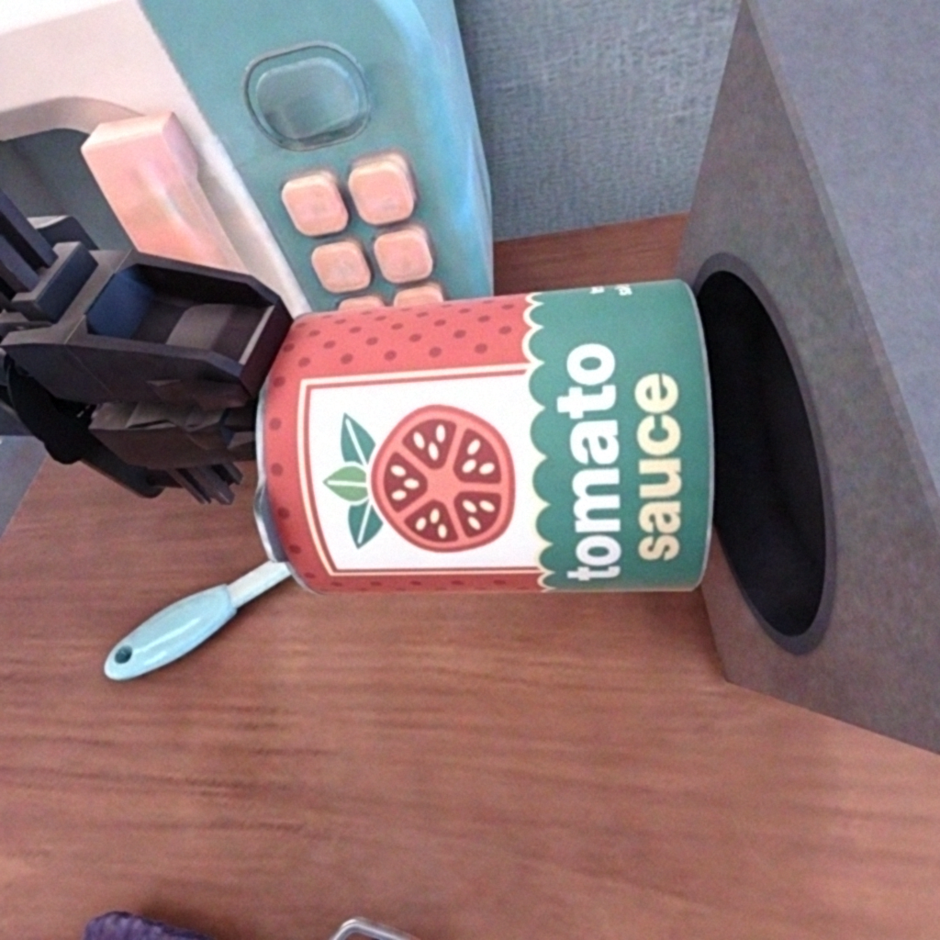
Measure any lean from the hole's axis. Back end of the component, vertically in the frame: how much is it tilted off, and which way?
8.4°, up
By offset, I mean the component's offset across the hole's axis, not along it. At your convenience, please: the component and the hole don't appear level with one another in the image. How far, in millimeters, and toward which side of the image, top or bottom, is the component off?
Toward the top, 6 mm
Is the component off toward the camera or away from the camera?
away from the camera
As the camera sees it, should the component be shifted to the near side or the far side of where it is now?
the near side
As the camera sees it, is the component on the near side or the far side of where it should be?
the far side
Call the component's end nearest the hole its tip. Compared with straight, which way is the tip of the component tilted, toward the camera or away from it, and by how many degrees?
Toward the camera, 2.6°
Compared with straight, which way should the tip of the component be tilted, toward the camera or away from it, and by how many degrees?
Away from the camera, 2.6°
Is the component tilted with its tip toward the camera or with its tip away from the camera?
It's tilted 2.6° with its tip toward the camera.
